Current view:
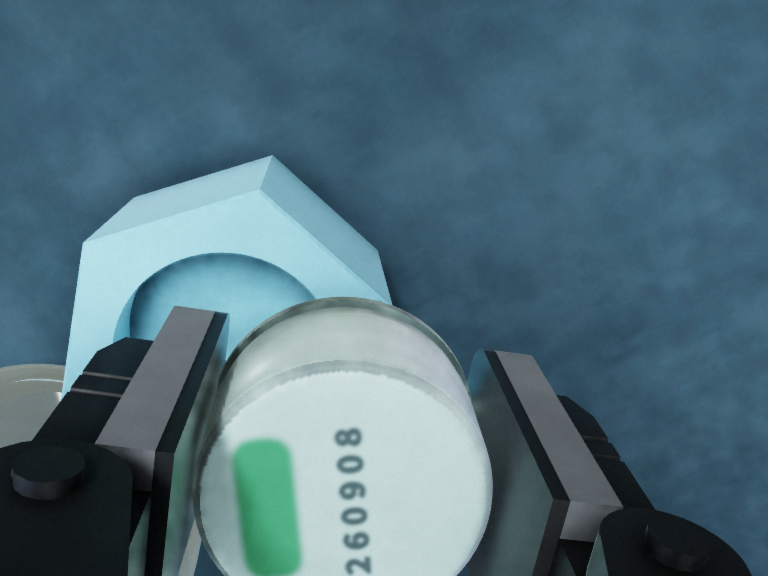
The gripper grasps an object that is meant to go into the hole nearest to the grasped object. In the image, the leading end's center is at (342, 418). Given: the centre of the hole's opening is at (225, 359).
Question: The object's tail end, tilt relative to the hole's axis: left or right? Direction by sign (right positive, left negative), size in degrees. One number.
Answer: -1

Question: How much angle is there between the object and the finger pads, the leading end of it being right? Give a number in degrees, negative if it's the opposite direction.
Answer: 0

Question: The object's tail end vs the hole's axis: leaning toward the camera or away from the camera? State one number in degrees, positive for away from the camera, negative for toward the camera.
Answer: 0

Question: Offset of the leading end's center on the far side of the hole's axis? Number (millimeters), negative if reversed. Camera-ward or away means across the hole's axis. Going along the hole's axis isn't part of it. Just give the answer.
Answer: -4.8

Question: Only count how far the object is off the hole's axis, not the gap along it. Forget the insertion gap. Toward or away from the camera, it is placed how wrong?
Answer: Too much toward the camera
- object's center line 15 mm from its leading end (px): (343, 478)
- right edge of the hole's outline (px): (335, 370)
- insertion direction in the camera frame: [-0.08, -0.30, 0.95]
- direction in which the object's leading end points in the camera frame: [-0.06, -0.29, 0.95]
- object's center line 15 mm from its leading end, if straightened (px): (346, 479)
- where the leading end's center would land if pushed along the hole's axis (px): (337, 343)
